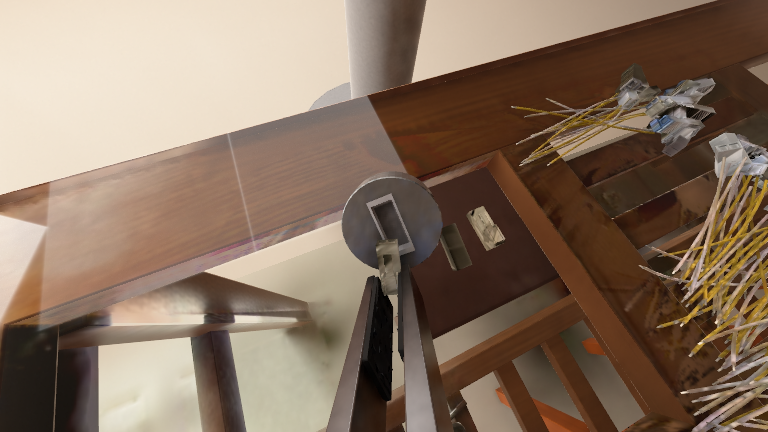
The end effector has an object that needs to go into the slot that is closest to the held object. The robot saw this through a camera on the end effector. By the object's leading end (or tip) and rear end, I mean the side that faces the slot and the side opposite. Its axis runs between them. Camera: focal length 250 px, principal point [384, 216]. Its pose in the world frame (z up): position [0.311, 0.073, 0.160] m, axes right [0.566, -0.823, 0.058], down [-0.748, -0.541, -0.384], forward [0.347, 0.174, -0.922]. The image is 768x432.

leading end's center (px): [390, 263]
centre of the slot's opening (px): [391, 227]
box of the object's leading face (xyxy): [377, 238, 403, 287]
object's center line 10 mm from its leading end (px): [389, 272]
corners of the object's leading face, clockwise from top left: [377, 240], [397, 238], [403, 286], [384, 287]
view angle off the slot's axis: 21°
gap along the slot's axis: 6.5 mm
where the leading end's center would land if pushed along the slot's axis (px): [390, 258]
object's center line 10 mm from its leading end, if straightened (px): [389, 273]

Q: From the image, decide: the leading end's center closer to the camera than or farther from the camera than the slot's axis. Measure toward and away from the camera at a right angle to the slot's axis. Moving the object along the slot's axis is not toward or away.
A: farther

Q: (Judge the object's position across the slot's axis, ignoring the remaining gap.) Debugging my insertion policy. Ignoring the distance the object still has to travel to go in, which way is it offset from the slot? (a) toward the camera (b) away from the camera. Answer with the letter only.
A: b

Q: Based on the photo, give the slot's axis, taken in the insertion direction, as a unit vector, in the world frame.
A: [0.59, 0.29, -0.75]

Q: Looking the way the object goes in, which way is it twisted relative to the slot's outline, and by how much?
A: Clockwise, 15°

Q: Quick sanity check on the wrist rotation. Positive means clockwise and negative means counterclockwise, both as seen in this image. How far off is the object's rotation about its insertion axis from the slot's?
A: 15°

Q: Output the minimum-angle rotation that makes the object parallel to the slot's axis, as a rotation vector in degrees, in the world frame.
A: [4, -3, 2]

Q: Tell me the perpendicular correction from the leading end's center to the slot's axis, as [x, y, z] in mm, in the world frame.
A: [11.3, 8.5, 12.2]

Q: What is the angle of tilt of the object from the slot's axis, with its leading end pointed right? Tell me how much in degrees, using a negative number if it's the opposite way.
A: 2

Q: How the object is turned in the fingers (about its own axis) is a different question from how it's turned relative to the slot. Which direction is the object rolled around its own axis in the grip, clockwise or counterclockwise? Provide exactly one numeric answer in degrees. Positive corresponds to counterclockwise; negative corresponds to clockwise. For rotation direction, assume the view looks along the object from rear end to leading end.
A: -15
